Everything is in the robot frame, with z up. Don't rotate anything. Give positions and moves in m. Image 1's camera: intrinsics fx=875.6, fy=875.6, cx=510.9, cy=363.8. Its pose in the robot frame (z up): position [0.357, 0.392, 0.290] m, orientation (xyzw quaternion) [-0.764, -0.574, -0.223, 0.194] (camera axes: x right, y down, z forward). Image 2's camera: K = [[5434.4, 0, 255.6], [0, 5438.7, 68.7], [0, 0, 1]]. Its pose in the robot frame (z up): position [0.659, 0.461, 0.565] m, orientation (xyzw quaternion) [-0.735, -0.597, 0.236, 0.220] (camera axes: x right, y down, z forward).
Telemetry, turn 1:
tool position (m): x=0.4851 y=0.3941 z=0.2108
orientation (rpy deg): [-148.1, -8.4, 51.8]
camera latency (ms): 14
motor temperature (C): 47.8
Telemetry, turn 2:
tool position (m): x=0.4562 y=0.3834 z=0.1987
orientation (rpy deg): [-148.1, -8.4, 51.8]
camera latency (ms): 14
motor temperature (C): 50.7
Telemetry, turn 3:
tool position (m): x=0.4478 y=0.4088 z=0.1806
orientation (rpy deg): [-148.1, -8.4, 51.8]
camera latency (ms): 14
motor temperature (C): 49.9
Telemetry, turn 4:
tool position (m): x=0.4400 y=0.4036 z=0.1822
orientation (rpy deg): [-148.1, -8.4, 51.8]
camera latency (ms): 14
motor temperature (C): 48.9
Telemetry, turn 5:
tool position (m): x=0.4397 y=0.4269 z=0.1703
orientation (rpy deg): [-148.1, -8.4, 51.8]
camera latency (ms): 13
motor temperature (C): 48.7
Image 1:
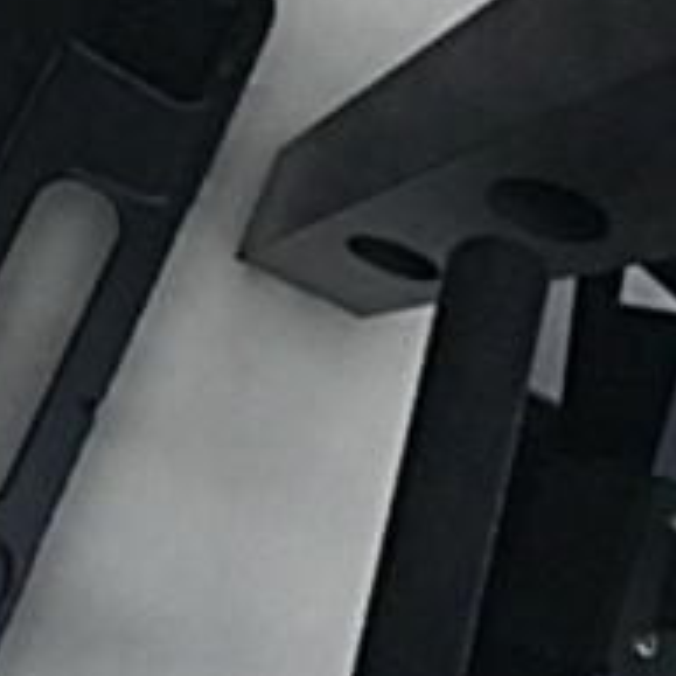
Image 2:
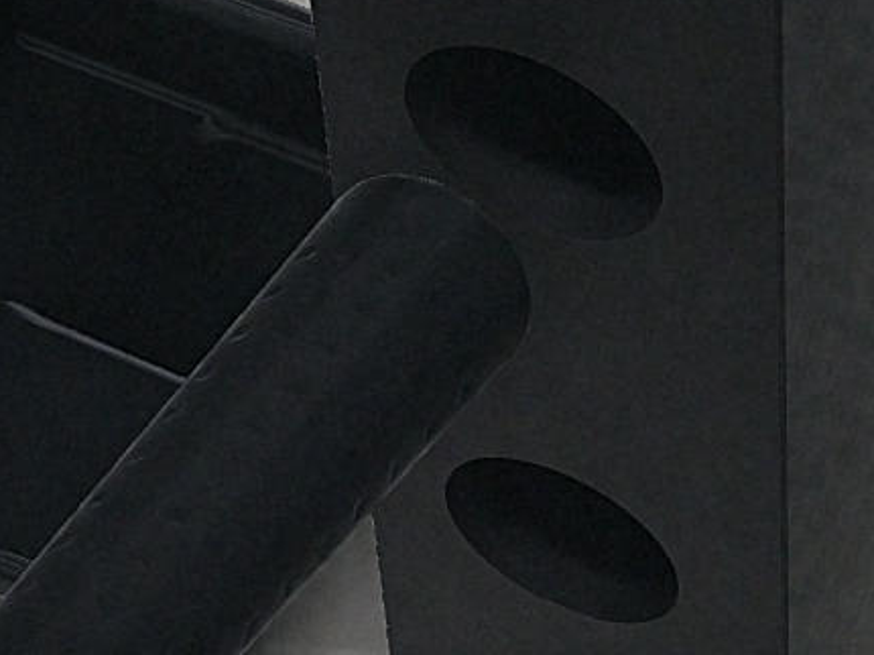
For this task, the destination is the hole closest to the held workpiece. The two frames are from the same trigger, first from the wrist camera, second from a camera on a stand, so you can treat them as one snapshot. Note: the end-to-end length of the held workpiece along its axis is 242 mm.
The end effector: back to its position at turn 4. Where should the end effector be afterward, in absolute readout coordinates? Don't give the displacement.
x=0.4400 y=0.4036 z=0.1822
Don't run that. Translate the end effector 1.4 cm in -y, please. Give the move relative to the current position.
x=0.0000 y=-0.0140 z=0.0000
